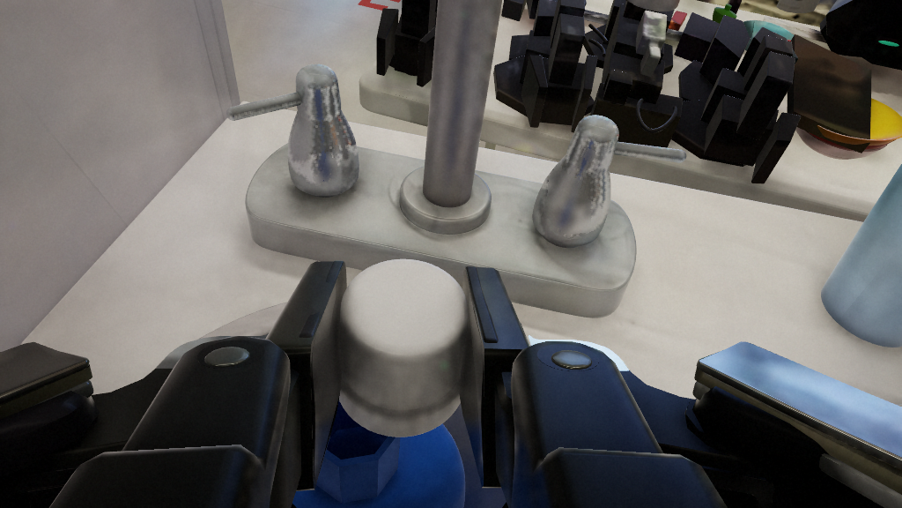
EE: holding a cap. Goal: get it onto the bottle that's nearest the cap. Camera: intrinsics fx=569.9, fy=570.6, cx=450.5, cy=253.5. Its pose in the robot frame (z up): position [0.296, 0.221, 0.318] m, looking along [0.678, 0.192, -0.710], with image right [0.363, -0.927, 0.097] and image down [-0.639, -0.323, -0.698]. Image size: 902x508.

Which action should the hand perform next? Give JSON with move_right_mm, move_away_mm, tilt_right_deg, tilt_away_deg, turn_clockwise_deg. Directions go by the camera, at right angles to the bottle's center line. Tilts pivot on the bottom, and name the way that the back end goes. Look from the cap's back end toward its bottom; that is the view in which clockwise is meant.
{"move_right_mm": -9.5, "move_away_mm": -1.3, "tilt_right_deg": 0, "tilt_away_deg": 1, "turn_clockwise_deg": 0}
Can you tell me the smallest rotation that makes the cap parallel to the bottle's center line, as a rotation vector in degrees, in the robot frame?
[0, 1, 0]
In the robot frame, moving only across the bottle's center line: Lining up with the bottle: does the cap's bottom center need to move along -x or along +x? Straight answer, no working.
-x
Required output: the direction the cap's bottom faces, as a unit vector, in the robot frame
[0.01, 0.00, -1.00]
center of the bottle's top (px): [353, 420]
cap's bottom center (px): [401, 376]
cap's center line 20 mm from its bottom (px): [404, 313]
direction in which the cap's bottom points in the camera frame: [-0.10, 0.69, 0.72]
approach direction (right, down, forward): [-0.10, 0.70, 0.71]
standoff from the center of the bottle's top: 14.2 mm
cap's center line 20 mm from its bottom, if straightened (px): [405, 312]
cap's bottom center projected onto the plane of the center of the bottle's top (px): [398, 413]
